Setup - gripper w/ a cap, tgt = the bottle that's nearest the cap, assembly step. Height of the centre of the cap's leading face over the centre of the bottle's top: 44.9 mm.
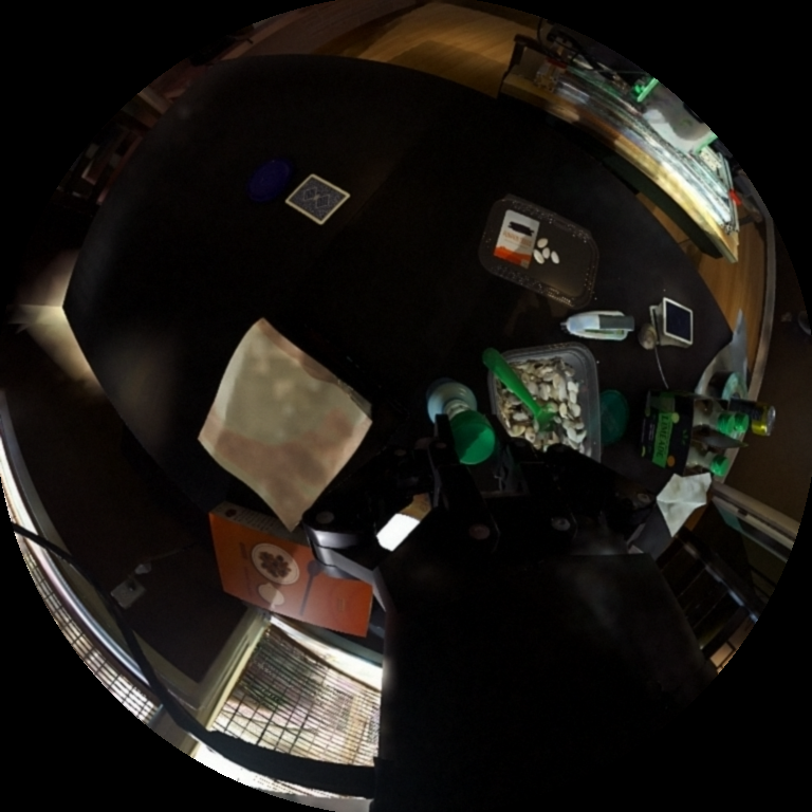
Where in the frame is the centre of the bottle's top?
(462,421)

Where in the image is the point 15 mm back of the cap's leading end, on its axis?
(472,441)

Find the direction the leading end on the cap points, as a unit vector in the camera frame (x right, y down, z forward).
[0.03, -0.30, 0.95]

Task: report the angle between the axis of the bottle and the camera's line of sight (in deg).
14 degrees

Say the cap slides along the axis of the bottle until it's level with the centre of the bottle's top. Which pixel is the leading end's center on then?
(458,416)

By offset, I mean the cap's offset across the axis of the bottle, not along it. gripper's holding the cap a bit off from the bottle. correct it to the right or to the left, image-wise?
to the right

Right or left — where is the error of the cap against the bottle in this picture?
Left

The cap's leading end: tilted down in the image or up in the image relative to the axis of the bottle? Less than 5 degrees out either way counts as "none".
Up

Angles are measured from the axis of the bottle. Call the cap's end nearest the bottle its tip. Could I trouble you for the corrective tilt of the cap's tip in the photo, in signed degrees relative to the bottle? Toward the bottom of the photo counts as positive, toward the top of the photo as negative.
+9°

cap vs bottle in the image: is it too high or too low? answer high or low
high

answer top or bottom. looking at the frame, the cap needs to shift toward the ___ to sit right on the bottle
bottom

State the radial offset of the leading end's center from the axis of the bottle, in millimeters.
4.8 mm
